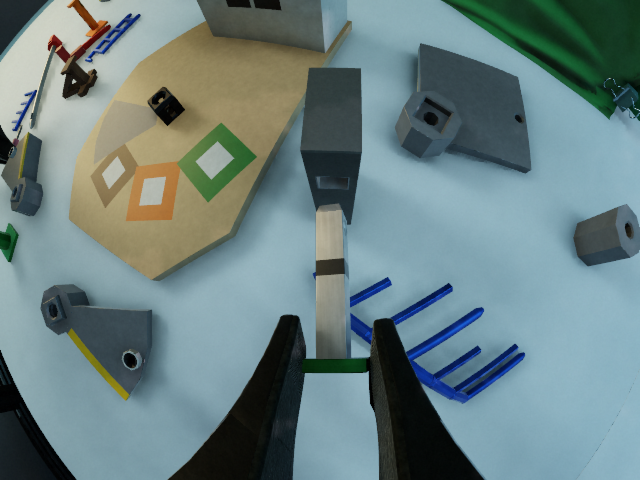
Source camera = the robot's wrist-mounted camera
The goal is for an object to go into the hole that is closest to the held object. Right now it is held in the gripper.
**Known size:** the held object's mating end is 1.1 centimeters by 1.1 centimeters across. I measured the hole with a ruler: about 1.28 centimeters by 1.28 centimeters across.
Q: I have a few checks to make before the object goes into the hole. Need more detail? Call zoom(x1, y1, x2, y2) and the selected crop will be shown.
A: zoom(260, 150, 420, 310)
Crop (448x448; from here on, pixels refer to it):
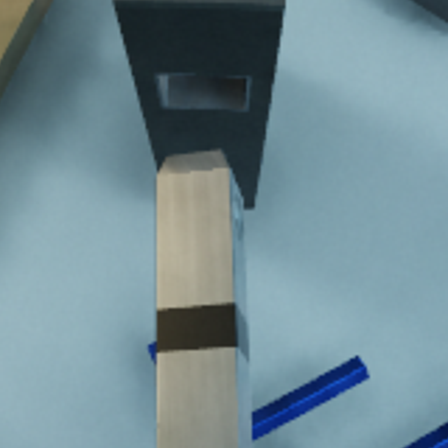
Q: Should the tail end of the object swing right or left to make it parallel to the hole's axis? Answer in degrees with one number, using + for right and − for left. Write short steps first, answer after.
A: Leading end at (199, 164)
30 mm back along its center line: (204, 359)
If it were straight, that would be at (189, 365)
The difference has a component of 14.4 px right
At about 7.13 px/mm, that's 14.4 / 7.13 = 2.0 mm
Its tail end leans asin(2.0 / 30) = 4° that way, so its leading end points left
Answer: -4
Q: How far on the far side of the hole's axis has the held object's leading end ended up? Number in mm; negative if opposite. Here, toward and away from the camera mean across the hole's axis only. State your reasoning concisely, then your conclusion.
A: Leading end at (199, 164), hole at (203, 93)
Gap along the axis ≈ 10.6 mm
Pushed straight in, it lands at (202, 99)
Its miss has a component of 6.1 px away from the camera
Scale that way ≈ 2.46 px/mm
Offset = 6.1 / 2.46 = 2.5 mm
Answer: 2.5
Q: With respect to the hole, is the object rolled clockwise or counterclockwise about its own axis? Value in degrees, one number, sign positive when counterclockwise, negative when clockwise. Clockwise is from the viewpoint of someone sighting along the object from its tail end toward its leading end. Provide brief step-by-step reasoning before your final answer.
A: Across its leading end, its midline runs from (169, 168) to (229, 161)
Matched to the hole, that would run from (168, 165) to (230, 163)
So it's rolled about 11° counterclockwise
Answer: 11
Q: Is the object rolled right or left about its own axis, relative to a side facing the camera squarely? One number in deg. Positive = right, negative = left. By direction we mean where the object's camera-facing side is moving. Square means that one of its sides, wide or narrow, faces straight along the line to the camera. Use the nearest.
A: -11
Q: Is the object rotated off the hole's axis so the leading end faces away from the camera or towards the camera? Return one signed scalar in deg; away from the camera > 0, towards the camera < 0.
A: 11
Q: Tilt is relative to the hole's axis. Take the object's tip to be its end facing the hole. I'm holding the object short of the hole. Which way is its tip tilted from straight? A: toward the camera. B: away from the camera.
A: B
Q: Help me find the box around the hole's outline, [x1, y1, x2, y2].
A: [158, 74, 247, 109]
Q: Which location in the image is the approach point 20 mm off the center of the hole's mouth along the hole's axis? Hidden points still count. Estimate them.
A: (197, 221)
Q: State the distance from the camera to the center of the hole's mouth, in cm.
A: 12.3 cm
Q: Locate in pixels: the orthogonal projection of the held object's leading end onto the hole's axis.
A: (200, 159)
